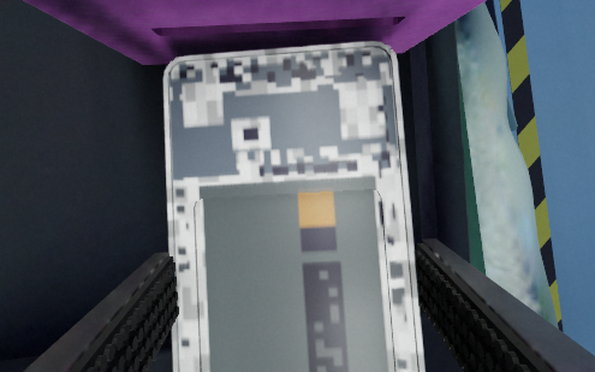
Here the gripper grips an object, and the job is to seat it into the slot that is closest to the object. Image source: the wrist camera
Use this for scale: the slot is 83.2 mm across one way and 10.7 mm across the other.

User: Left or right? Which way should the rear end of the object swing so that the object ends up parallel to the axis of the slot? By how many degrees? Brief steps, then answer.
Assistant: Leading end at (277, 50)
50 mm back along its center line: (285, 196)
If it were straight, that would be at (283, 195)
The difference has a component of 2.2 px right
At about 2.95 px/mm, that's 2.2 / 2.95 = 0.7 mm
Its rear end leans asin(0.7 / 50) = 1° that way, so its leading end points left
Answer: 1° left

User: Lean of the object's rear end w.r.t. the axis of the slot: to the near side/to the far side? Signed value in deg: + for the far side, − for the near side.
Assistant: -5

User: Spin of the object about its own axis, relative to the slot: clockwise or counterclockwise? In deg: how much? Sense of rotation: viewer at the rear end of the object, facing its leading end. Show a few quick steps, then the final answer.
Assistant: Across its leading end, its midline runs from (174, 58) to (383, 41)
Matched to the slot, that would run from (172, 56) to (381, 43)
So it's rolled about 4° counterclockwise
Answer: 4° counterclockwise
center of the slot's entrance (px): (277, 26)
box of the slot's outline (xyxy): [150, 16, 406, 36]
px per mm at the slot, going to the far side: 0.8
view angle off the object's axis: 74°
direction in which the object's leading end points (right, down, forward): [-0.06, -0.99, 0.09]

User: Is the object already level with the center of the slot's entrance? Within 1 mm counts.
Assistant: no
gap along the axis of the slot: 7.2 mm
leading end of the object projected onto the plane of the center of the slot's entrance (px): (276, 29)
